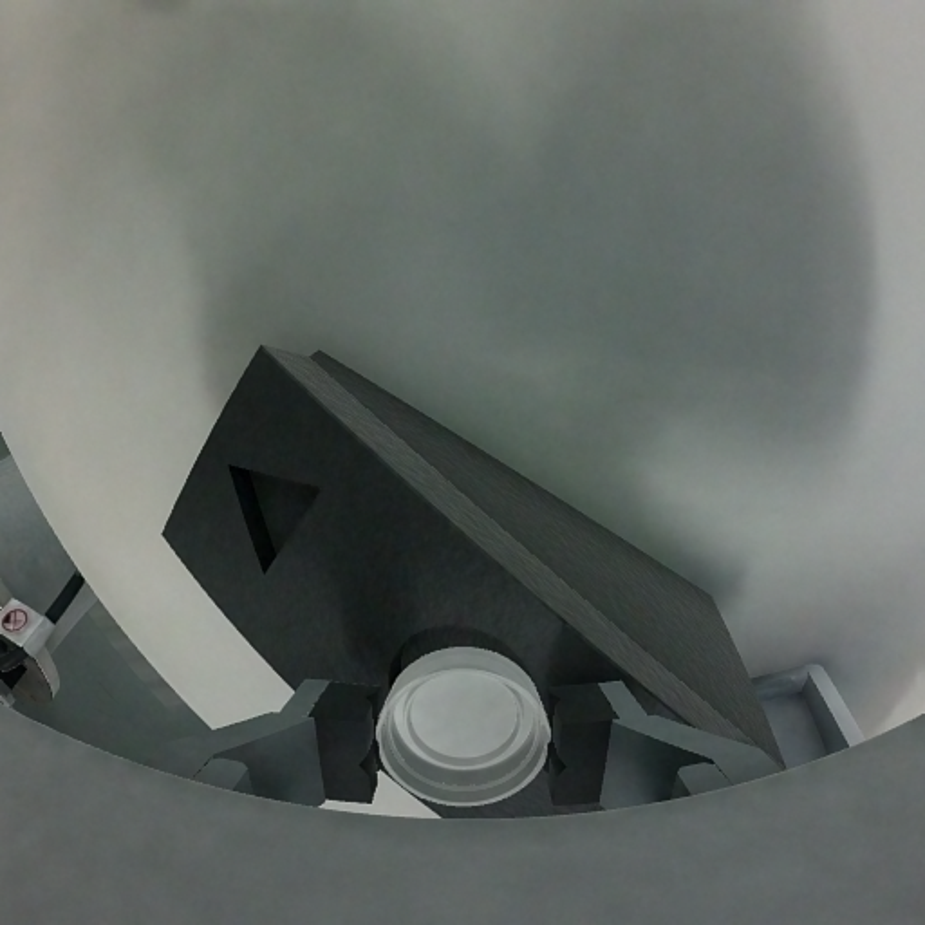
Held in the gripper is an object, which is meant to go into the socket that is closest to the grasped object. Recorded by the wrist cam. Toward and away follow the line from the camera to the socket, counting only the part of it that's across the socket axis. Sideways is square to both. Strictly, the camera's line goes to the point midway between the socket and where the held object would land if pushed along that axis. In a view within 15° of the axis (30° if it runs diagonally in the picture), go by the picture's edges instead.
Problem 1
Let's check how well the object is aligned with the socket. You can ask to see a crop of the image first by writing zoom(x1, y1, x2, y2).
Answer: zoom(340, 540, 650, 850)
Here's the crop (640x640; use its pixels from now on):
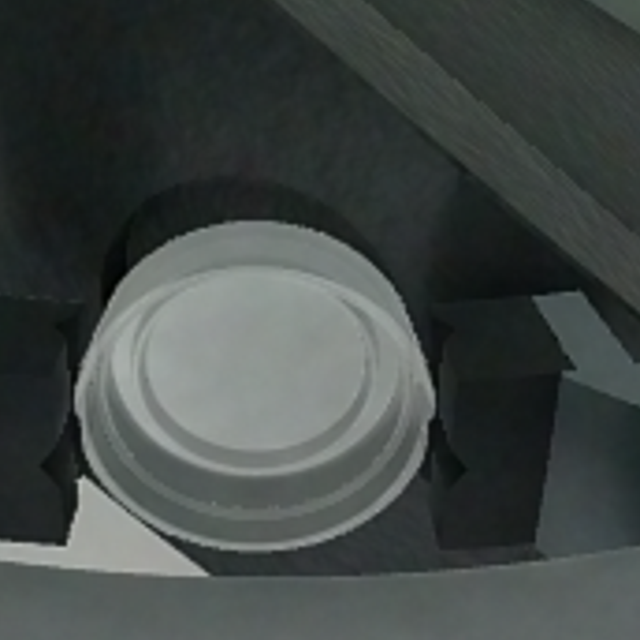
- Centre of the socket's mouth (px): x=246, y=318
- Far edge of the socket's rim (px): x=192, y=420
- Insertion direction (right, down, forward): [0.27, -0.05, 0.96]
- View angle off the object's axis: 30°
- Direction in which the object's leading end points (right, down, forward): [0.01, 0.00, 1.00]
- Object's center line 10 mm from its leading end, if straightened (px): x=226, y=414
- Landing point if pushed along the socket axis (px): x=266, y=337
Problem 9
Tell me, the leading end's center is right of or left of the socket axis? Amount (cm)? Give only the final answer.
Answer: Right, 0.27 cm
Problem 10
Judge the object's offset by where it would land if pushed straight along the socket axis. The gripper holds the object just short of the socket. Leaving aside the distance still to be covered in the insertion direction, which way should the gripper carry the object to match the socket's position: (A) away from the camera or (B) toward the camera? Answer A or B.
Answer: B
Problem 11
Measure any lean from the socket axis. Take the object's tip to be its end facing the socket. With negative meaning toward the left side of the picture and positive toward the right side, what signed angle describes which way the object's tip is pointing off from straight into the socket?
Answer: -12°
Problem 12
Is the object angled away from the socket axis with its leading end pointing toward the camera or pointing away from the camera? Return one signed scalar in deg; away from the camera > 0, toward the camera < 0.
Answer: 9
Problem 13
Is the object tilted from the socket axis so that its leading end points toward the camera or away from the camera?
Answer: Away
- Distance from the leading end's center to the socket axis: 0.29 cm
